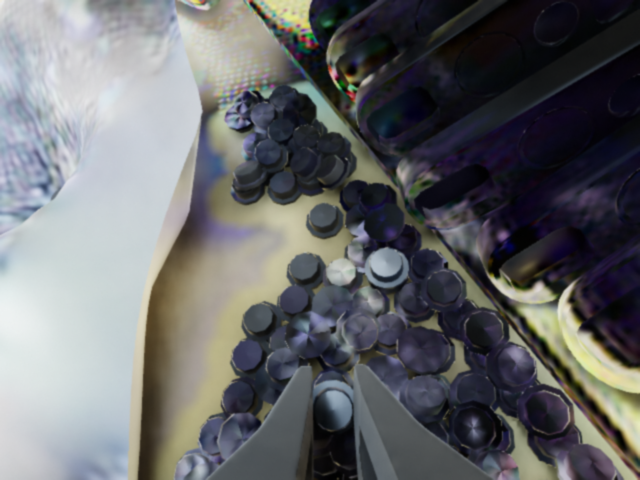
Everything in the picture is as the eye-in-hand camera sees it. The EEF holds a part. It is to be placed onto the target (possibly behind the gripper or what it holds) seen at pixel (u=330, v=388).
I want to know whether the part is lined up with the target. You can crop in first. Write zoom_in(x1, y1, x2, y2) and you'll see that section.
zoom_in(270, 350, 400, 480)
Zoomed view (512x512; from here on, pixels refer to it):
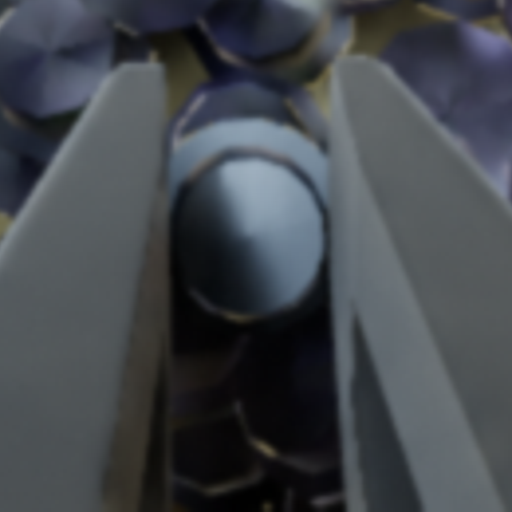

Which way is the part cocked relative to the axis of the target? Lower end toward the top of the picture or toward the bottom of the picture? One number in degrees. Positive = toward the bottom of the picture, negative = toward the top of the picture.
-17

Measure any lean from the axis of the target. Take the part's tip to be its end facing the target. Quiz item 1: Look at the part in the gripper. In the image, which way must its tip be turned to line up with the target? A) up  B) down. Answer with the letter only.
B

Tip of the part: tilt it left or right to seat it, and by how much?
Right by 11°

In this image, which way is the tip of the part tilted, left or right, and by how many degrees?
Left, 11 degrees

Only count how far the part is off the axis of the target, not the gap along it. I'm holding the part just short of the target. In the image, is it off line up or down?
down

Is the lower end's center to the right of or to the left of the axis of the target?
Right

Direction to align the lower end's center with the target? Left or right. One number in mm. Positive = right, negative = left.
-2

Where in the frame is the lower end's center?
(246, 222)

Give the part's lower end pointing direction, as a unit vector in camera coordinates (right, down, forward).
[-0.01, 0.18, 0.98]

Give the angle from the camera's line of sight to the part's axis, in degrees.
10°

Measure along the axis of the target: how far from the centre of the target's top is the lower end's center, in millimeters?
Can't tell exactly when looking along the axis: about 0 to 11 mm. A look from the side would help.

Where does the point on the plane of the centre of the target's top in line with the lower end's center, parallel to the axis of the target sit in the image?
(264, 238)
